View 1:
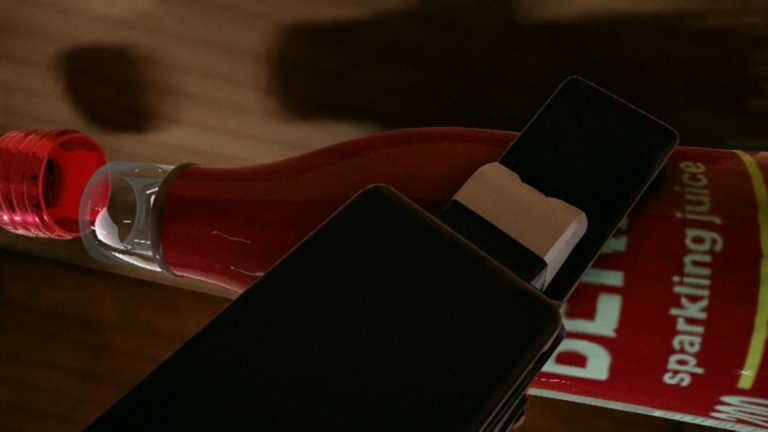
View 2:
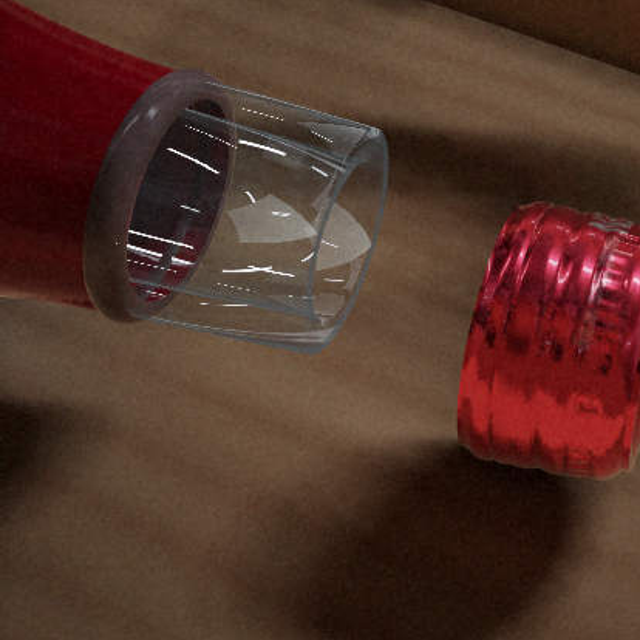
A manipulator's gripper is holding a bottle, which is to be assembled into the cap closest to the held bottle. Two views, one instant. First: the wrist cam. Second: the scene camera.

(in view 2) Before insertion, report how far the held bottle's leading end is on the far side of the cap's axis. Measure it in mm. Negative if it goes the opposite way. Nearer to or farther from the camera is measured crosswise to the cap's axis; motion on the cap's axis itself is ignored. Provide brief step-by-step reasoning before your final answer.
View 2: leading end at (346, 240), cap at (495, 324)
View 1: leading end at (114, 211), cap at (77, 185)
Let g be the gap along the axis, d the offset away from view 2's camera, and s the offset downward in view 2
s ≈ -5.5 mm
In view 2 it looks 17.1 mm out along the axis: 0.98 g - 0.18 d = 17.1
In view 1 it looks 8.2 mm out along the axis: 0.79 g + 0.62 d - 0.03 s = 8.2
Solving: g = 16.1 mm, d = -7.5 mm
Answer: -7.5
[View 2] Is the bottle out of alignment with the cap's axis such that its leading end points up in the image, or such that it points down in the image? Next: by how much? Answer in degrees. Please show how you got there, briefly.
Leading end at (346, 240)
30 mm back along its center line: (68, 171)
If it were straight, that would be at (67, 182)
The difference has a component of 11.6 px up in the image
At about 9.66 px/mm, that's 11.6 / 9.66 = 1.2 mm
Its tail end leans asin(1.2 / 30) = 2° that way, so its leading end points down in the image
Answer: down, 2°
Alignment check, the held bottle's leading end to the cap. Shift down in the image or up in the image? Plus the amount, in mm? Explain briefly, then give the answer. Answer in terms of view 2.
Leading end at (346, 240), cap at (495, 324)
Gap along the axis ≈ 16.0 mm
Pushed straight in, it lands at (495, 271)
Its miss has a component of 51.9 px up in the image
Scale that way ≈ 9.48 px/mm
Offset = 51.9 / 9.48 = 5.5 mm
Answer: down, 5.5 mm
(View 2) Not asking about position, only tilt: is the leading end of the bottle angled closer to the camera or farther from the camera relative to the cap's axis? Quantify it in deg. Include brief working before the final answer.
Leading end at (346, 240)
30 mm back along its center line: (68, 171)
If it were straight, that would be at (67, 182)
The difference has a component of 3.0 px closer to the camera
At about 4.75 px/mm, that's 3.0 / 4.75 = 0.6 mm
Its tail end leans asin(0.6 / 30) = 1° that way, so its leading end points farther from the camera
Answer: farther, 1°
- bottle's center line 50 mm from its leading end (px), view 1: (310, 236)
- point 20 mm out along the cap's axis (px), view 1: (148, 189)
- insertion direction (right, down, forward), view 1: [-0.98, -0.07, 0.20]
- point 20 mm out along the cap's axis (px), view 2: (317, 287)
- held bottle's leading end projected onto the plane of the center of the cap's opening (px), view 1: (56, 207)
